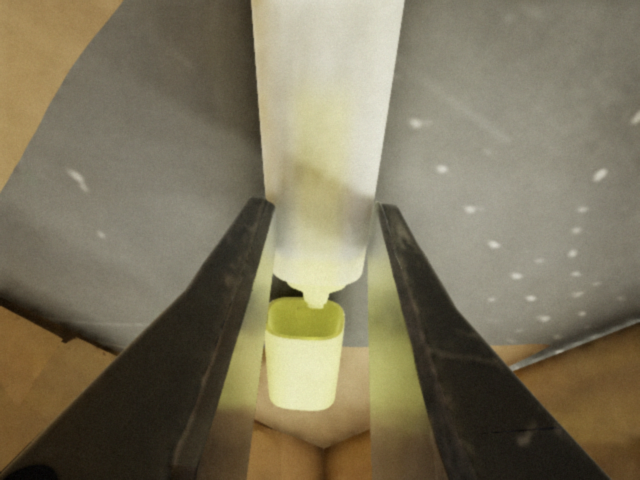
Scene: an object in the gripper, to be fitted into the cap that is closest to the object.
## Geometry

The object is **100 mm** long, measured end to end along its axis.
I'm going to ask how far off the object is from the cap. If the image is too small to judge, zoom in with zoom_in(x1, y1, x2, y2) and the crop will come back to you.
zoom_in(230, 190, 380, 340)
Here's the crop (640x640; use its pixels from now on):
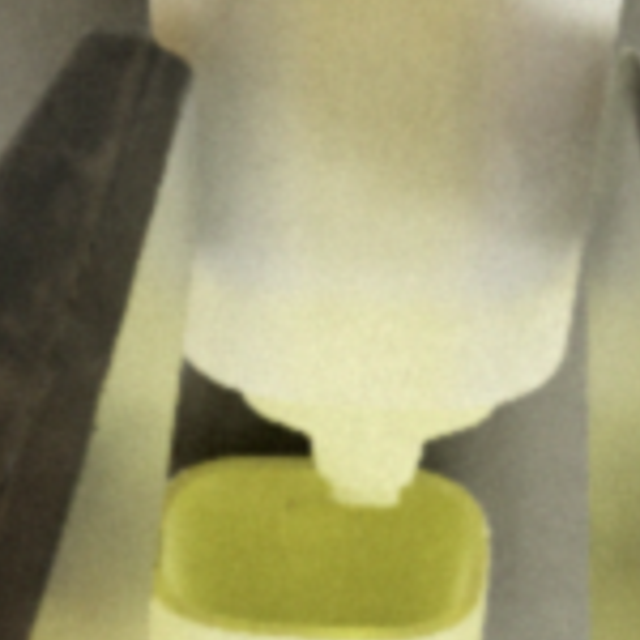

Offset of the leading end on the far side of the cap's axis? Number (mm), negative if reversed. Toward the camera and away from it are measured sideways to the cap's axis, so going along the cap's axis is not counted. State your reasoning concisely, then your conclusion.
Leading end at (365, 497), cap at (317, 545)
Gap along the axis ≈ 2.3 mm
Pushed straight in, it lands at (364, 519)
Its miss has a component of 27.9 px away from the camera
Scale that way ≈ 11.44 px/mm
Offset = 27.9 / 11.44 = 2.4 mm
=> 2.4

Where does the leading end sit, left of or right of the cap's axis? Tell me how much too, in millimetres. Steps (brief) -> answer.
Leading end at (365, 497), cap at (317, 545)
Gap along the axis ≈ 2.3 mm
Pushed straight in, it lands at (364, 519)
Its miss has a component of 46.0 px right
Scale that way ≈ 14.42 px/mm
Offset = 46.0 / 14.42 = 3.2 mm
=> 3.2 mm right

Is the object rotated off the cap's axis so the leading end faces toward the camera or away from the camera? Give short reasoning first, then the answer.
If it were straight, the object would be seen about 39° from end-on
It's seen about 31° from end-on
Its rear end leans 39 - 31 = 8° toward the camera, so its leading end points away from the camera
=> Away
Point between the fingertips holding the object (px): (388, 30)
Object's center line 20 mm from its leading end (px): (371, 328)
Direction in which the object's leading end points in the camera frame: [-0.03, 0.63, 0.78]
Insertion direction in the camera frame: [-0.04, 0.73, 0.68]
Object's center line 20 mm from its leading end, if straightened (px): (375, 293)
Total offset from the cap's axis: 4.0 mm
